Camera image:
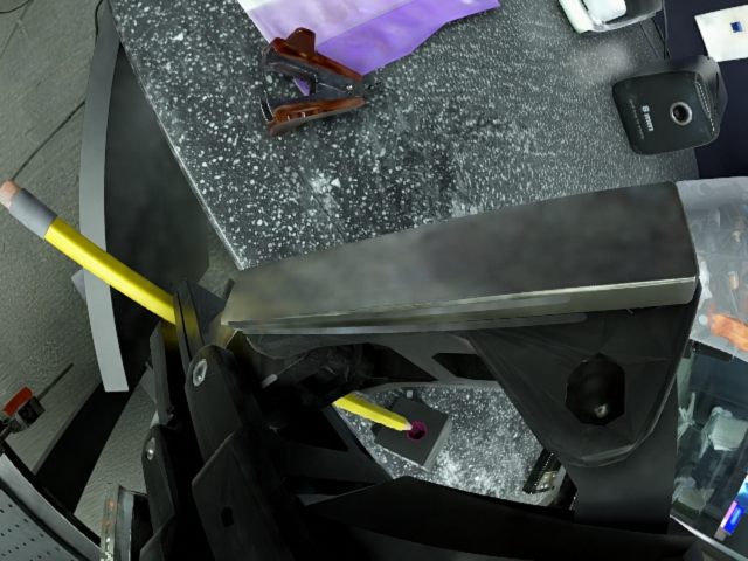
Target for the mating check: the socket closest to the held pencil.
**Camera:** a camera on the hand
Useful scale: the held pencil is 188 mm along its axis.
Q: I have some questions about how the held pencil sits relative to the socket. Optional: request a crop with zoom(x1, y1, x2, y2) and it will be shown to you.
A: zoom(320, 370, 440, 490)
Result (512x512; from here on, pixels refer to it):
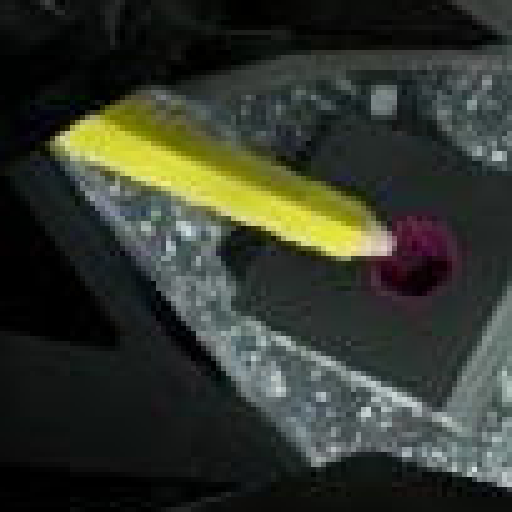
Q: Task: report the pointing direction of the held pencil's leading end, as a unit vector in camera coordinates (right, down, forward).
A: [0.62, 0.52, 0.59]
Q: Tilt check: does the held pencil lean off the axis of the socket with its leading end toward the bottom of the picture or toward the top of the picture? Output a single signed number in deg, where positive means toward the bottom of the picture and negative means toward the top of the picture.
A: 3
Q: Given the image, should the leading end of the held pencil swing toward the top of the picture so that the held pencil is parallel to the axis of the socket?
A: Yes
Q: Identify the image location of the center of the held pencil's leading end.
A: [403, 251]
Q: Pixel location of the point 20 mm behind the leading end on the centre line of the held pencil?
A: [303, 211]
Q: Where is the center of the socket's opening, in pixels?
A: [413, 261]
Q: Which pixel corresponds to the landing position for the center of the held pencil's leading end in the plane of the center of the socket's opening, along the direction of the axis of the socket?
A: [410, 260]
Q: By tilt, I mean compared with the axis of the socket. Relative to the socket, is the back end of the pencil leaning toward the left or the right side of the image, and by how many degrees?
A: Toward the left side, 23 degrees
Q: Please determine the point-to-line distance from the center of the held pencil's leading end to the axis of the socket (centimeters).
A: 0.0
